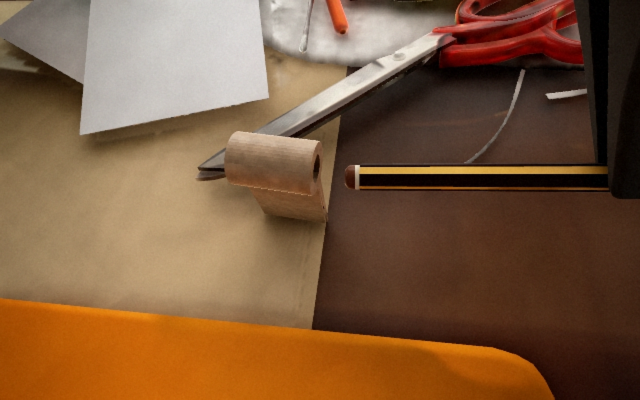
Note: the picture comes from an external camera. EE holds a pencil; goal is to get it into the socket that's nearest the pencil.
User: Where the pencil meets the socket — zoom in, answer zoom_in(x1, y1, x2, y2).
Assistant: zoom_in(230, 80, 430, 280)
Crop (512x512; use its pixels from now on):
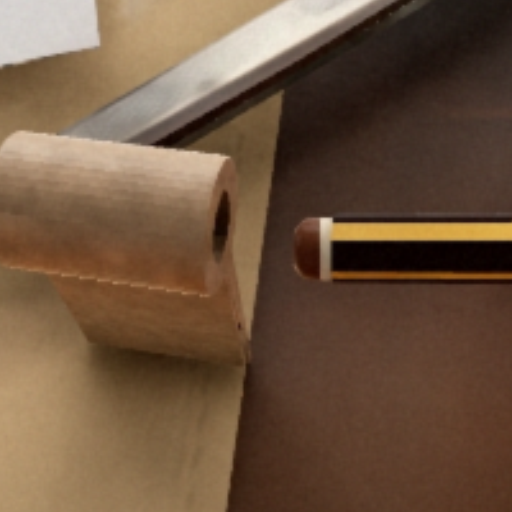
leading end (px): (294, 248)
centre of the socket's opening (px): (221, 227)
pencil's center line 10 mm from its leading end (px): (389, 249)
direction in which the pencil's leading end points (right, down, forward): [-0.99, -0.01, 0.16]
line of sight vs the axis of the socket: 78 deg
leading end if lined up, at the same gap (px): (298, 237)
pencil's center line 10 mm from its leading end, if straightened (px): (388, 261)
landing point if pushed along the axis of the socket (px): (216, 238)
